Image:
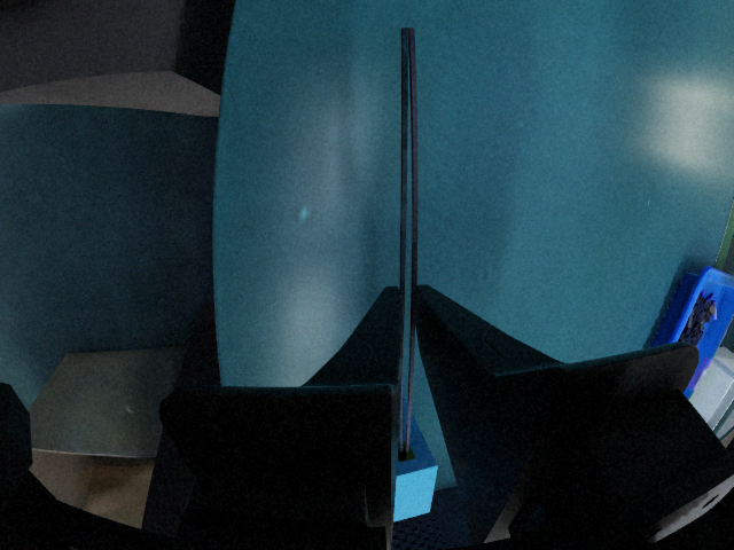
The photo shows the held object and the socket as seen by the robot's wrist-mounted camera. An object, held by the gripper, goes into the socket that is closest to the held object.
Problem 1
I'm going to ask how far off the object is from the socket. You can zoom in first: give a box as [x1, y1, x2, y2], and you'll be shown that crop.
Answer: [340, 370, 460, 490]
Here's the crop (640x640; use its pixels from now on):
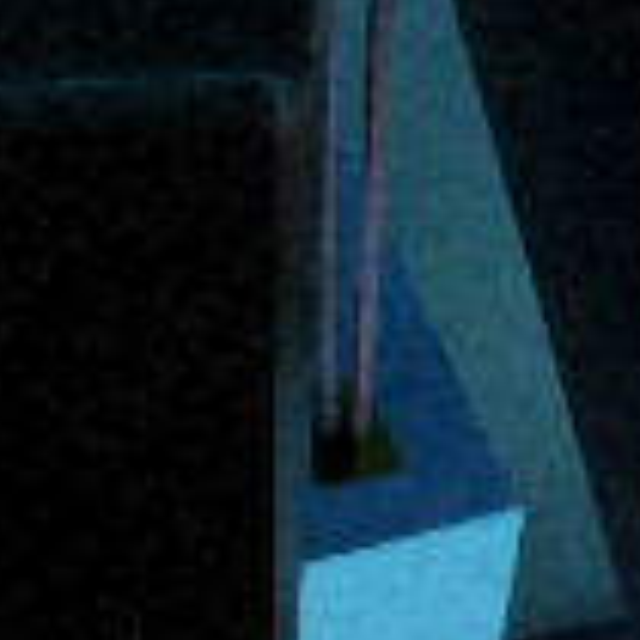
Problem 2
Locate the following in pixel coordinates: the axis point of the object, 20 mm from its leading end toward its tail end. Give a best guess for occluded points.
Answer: [351, 267]
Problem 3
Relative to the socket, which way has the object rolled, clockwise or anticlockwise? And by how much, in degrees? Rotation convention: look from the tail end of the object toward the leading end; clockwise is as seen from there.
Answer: 19° clockwise
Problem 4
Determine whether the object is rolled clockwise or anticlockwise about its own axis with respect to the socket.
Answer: clockwise
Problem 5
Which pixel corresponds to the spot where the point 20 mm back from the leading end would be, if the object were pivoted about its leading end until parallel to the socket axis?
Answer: [349, 250]
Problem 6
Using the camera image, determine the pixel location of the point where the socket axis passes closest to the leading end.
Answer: [339, 415]
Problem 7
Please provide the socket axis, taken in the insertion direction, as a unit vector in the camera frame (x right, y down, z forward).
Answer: [0.04, 0.91, 0.41]
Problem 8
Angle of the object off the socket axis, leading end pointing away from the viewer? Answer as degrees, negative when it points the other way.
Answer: 5
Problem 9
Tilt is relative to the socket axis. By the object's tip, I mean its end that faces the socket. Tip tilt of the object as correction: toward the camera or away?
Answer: As correction, the tip should be tilted 5° toward the camera.
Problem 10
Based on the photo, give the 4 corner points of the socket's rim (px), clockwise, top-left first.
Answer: [282, 400], [361, 381], [397, 465], [314, 485]
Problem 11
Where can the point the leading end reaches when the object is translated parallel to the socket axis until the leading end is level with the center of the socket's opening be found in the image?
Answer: [343, 426]
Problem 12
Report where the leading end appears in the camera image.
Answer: [343, 408]
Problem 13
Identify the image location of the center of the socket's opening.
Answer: [338, 432]
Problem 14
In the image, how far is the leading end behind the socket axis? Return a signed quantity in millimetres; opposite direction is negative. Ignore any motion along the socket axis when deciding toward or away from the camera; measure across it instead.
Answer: 0.7
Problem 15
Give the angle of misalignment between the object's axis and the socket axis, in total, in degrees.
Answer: 5
